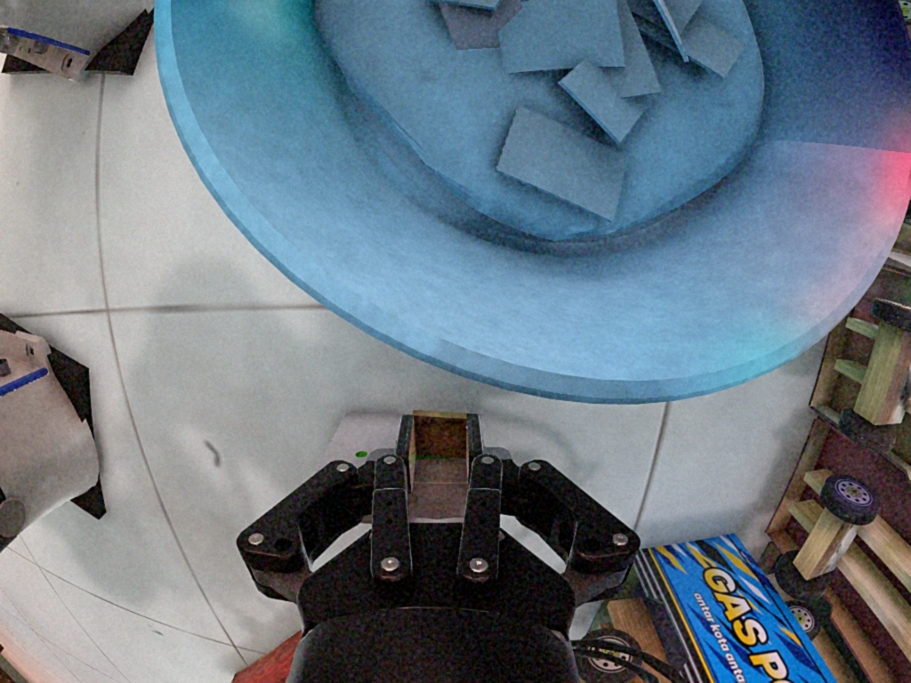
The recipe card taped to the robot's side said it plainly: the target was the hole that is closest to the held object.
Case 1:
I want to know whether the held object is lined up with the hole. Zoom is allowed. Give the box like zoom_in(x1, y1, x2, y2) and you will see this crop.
zoom_in(380, 380, 480, 480)
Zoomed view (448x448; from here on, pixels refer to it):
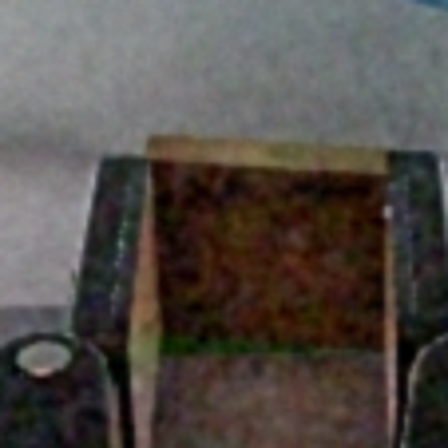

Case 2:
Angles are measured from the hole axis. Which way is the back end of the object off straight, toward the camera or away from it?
Toward the camera, by 4°.

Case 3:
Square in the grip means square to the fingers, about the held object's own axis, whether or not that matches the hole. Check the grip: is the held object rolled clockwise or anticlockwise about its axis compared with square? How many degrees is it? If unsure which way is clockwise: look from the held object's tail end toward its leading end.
7° clockwise

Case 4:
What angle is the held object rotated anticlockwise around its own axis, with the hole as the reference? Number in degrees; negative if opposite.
-6

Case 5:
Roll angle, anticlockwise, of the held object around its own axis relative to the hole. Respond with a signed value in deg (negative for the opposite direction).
-6

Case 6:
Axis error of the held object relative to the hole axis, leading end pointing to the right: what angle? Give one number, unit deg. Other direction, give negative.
-1
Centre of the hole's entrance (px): (278, 338)
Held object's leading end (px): (274, 330)
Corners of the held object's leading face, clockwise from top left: (160, 307), (397, 324), (393, 352), (151, 335)
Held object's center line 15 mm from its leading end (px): (273, 223)
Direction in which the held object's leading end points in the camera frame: [0.00, 0.93, 0.36]
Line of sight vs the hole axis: 57°
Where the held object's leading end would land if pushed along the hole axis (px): (274, 338)
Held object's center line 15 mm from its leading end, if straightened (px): (271, 218)
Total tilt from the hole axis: 4°
